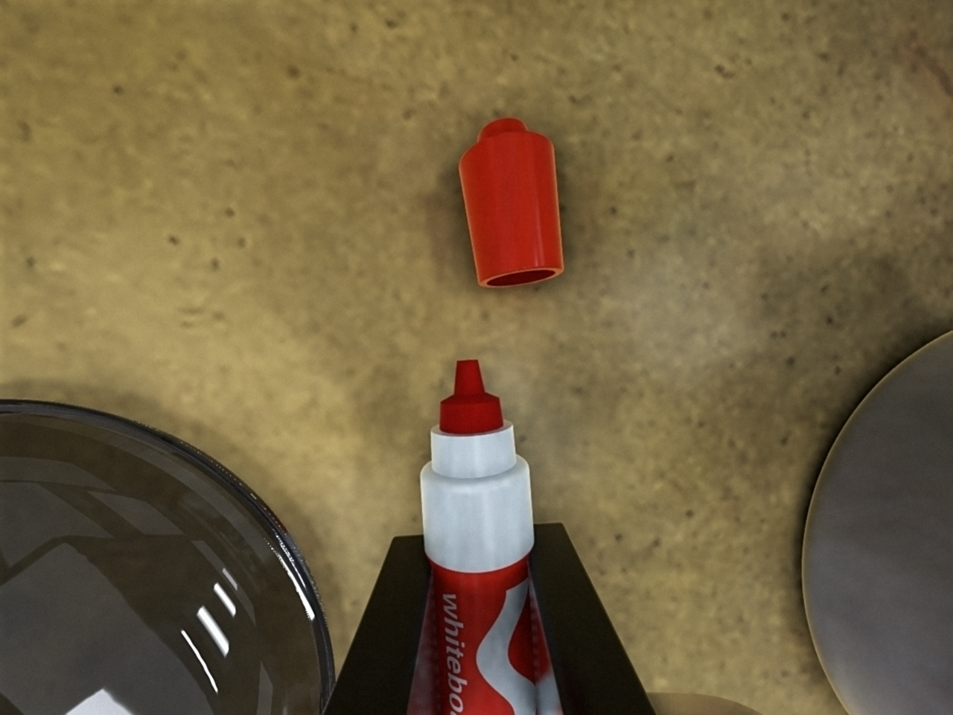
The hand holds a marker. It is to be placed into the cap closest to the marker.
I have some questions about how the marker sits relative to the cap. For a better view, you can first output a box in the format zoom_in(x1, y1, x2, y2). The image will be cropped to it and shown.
zoom_in(190, 150, 620, 580)
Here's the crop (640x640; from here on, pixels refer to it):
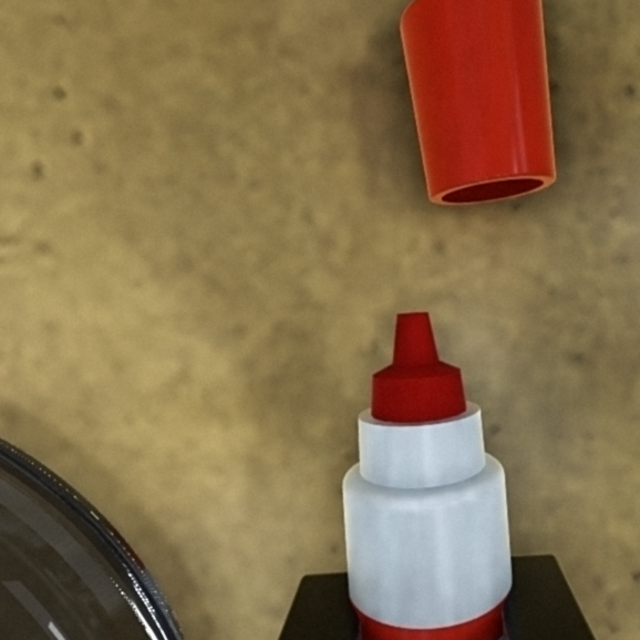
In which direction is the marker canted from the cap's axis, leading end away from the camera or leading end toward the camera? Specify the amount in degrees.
1° away
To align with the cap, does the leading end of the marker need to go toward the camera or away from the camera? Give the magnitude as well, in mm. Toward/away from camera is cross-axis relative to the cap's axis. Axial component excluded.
16 mm away
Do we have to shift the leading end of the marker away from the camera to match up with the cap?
Yes
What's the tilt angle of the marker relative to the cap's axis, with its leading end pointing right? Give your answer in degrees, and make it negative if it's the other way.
4
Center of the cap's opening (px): [491, 191]
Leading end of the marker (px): [412, 312]
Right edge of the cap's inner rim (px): [543, 183]
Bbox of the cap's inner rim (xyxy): [441, 178, 543, 202]
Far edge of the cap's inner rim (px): [489, 200]
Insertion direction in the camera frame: [-0.13, -0.99, -0.04]
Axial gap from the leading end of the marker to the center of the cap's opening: 14 mm
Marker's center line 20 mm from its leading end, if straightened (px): [438, 505]
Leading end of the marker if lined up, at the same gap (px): [505, 295]
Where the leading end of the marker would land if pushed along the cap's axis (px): [394, 178]
